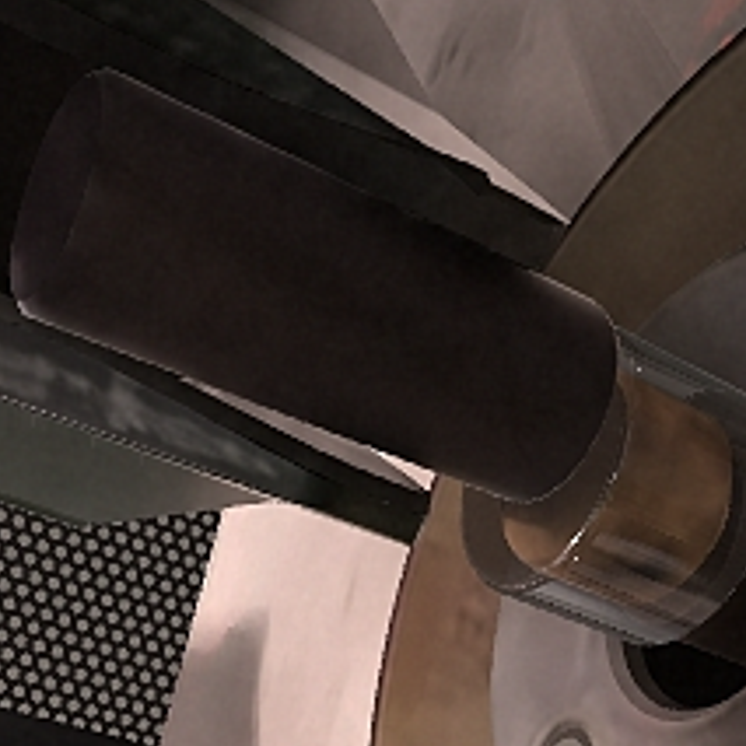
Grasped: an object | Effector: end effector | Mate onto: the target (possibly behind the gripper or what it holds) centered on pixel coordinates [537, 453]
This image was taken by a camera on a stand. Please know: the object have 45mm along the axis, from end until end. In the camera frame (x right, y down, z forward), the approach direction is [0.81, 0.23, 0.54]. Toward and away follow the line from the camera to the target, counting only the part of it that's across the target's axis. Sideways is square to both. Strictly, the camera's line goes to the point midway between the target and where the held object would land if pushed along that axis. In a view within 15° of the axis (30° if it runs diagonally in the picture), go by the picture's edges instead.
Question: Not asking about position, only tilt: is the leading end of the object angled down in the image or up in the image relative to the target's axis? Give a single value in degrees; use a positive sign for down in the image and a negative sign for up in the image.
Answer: -1.3

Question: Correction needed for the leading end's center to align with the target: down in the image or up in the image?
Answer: Down

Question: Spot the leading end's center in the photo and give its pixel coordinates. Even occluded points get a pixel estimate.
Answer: [554, 403]

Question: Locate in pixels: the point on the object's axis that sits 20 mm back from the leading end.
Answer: [353, 317]

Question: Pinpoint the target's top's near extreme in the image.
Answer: [608, 487]

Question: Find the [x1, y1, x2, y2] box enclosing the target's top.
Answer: [455, 318, 630, 589]

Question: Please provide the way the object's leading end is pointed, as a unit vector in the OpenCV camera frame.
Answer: [0.82, 0.21, 0.53]

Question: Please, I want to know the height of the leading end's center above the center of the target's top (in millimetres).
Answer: 0.6

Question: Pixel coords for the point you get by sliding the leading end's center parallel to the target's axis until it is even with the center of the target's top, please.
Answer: [559, 406]

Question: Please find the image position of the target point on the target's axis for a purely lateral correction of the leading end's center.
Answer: [532, 451]

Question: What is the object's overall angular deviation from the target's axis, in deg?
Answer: 1.3

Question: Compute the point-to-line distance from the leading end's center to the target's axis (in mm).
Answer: 4.4
